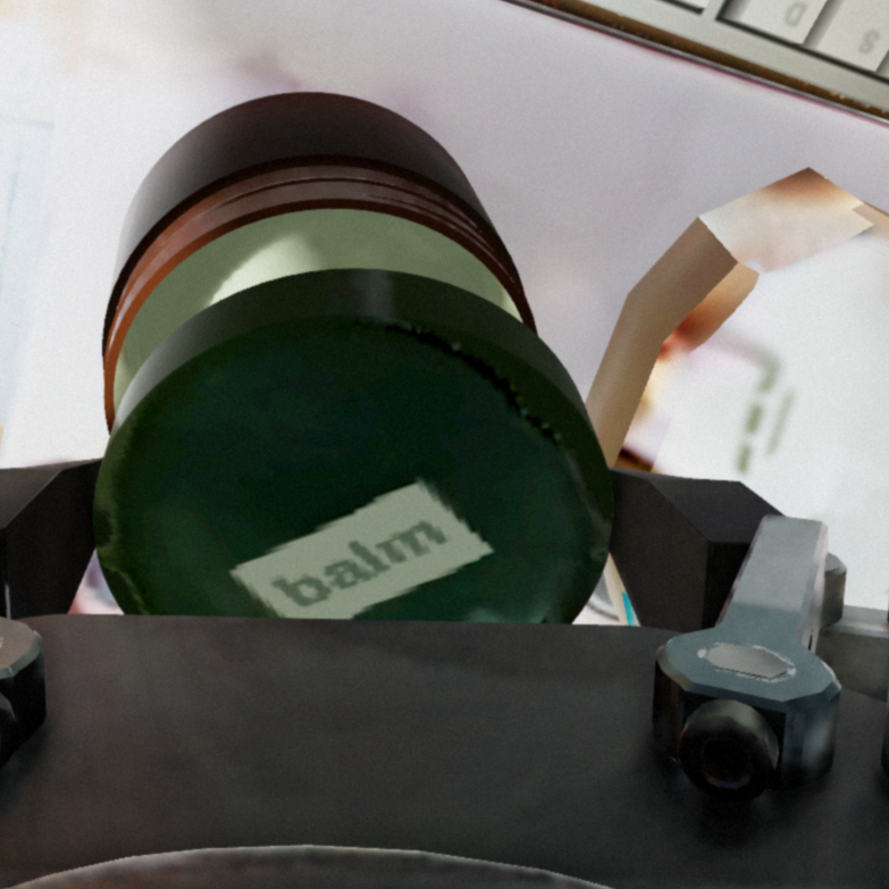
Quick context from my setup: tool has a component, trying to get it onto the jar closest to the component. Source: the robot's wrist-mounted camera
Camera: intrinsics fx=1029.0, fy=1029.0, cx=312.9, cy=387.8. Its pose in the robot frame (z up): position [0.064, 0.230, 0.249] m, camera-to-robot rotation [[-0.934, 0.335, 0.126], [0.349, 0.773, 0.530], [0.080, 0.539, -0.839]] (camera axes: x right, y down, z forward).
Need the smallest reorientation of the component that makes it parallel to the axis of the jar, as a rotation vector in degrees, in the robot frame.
[-2, -5, 0]

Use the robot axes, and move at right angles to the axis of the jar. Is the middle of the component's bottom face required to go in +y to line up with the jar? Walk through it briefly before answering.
Move right ≈ -1.7 mm, along [-0.98, 0.21, 0.00]
Move away from the camera ≈ -12.7 mm, along [0.21, 0.98, 0.00]
y: -1.7 × 0.21 + -12.7 × 0.98 = -12.8 mm
Final answer: No

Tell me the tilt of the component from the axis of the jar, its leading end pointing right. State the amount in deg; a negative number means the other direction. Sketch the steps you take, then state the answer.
Leading end at (350, 485)
10 mm back along its center line: (351, 523)
If it were straight, that would be at (357, 523)
The difference has a component of 5.4 px left
At about 6.25 px/mm, that's 5.4 / 6.25 = 0.9 mm
Its tail end leans asin(0.9 / 10) = 5° that way, so its leading end points right
Final answer: 5

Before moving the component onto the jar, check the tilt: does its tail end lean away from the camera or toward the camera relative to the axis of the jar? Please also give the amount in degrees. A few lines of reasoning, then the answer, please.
Leading end at (350, 485)
10 mm back along its center line: (351, 523)
If it were straight, that would be at (357, 523)
The difference has a component of 0.7 px toward the camera
At about 4.78 px/mm, that's 0.7 / 4.78 = 0.1 mm
Its tail end leans asin(0.1 / 10) = 1° that way, so its leading end points away from the camera
Final answer: Toward, 1°

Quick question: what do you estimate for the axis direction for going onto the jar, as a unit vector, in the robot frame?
[0.00, 0.00, -1.00]

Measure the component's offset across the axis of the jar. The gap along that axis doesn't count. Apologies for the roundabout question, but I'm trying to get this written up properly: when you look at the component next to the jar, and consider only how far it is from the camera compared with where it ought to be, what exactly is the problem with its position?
It's too far from the camera
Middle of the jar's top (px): (325, 404)
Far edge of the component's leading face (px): (378, 653)
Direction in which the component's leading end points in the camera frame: [0.01, -0.54, 0.84]
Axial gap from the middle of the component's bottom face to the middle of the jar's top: 6.4 mm
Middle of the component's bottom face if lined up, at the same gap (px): (329, 425)
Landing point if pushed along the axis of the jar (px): (346, 462)
